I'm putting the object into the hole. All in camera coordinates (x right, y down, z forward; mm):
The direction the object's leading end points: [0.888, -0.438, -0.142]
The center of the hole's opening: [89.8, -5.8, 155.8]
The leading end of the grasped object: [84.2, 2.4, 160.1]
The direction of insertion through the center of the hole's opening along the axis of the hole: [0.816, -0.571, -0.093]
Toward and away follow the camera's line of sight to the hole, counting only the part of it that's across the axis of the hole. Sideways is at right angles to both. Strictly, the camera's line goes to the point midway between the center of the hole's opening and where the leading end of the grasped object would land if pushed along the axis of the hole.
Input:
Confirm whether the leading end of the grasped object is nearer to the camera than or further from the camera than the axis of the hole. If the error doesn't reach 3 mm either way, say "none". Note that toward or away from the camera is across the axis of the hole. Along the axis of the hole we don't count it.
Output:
Further
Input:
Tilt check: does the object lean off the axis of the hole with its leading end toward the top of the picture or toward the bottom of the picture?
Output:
Down
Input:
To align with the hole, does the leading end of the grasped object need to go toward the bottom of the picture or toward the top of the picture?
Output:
Up
